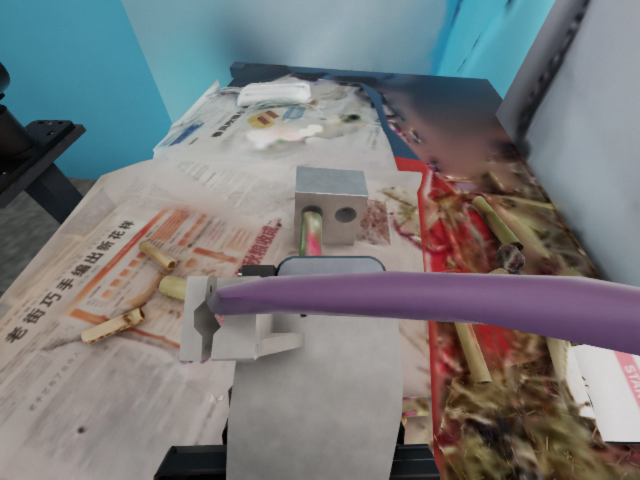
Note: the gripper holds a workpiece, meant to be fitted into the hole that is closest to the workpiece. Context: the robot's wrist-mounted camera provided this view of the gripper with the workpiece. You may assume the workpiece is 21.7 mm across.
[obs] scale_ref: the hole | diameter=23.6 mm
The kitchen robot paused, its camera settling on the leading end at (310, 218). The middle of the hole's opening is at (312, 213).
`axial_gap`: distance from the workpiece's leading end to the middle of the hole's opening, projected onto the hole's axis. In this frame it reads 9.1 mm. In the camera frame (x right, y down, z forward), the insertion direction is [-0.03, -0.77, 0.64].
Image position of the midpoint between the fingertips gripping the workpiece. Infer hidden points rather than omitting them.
(309, 363)
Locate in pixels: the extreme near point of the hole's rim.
(311, 205)
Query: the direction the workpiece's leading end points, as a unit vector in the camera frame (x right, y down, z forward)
[-0.02, -0.76, 0.64]
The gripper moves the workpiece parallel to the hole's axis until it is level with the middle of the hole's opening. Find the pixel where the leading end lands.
(310, 212)
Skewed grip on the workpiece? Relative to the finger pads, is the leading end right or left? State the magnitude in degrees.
0 degrees
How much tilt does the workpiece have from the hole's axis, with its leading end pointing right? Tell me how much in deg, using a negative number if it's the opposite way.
1
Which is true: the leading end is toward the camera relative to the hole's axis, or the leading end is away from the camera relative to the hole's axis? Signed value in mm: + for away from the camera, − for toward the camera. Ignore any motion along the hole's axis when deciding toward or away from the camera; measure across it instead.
-1.6
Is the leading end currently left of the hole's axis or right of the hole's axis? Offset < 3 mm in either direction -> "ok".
ok
